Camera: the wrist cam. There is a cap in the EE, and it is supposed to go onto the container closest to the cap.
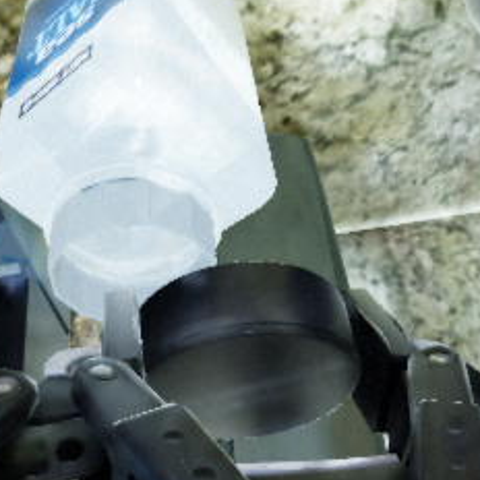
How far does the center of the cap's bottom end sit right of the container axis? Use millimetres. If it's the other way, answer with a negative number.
28.0

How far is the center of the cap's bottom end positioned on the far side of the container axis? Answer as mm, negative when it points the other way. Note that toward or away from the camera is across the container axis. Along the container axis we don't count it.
-9.8

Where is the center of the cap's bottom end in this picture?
(240,328)

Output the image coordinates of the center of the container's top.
(133,278)

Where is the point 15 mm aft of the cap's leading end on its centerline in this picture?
(246,380)

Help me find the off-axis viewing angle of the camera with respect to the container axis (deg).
52 deg

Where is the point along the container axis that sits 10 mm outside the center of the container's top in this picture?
(133,307)

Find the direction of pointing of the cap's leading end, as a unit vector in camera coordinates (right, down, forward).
[-0.01, -0.79, 0.61]

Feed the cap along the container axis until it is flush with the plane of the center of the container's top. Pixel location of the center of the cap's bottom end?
(230,250)

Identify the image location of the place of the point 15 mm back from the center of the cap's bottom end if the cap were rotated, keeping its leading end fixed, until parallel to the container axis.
(246,380)
